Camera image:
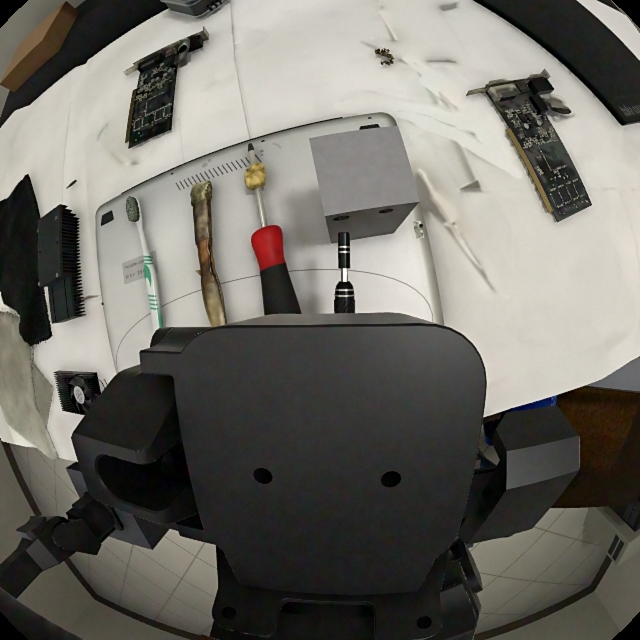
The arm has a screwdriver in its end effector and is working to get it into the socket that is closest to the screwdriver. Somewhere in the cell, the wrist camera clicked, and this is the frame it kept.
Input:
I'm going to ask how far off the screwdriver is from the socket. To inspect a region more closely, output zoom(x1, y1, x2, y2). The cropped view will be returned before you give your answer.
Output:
zoom(280, 170, 390, 280)
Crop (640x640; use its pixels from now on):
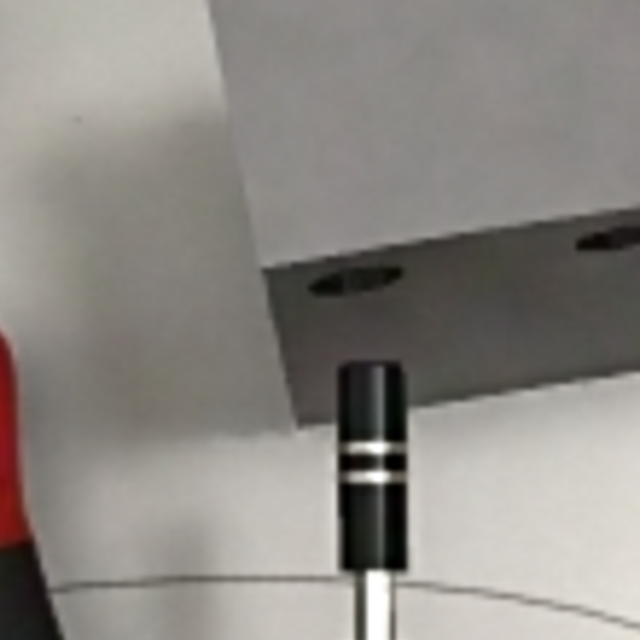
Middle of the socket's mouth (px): (356, 280)
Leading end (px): (371, 364)
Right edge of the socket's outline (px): (401, 272)
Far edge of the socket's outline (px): (358, 291)
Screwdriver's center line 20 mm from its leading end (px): (374, 578)
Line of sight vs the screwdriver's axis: 84°
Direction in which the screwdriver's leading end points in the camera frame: [-0.02, -0.98, -0.19]
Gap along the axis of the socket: 8 mm
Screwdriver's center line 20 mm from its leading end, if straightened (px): (411, 574)
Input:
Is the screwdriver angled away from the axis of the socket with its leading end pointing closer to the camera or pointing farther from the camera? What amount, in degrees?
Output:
Closer, 6°
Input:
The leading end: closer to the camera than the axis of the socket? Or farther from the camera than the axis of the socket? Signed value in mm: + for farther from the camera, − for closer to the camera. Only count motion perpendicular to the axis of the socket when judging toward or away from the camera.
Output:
2
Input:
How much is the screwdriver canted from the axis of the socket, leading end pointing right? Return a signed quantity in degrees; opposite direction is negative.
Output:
10
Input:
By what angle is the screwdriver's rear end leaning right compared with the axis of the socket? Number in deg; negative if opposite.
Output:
-10
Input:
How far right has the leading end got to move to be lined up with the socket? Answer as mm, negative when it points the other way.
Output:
0
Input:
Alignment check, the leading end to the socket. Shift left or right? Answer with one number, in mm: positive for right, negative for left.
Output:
0
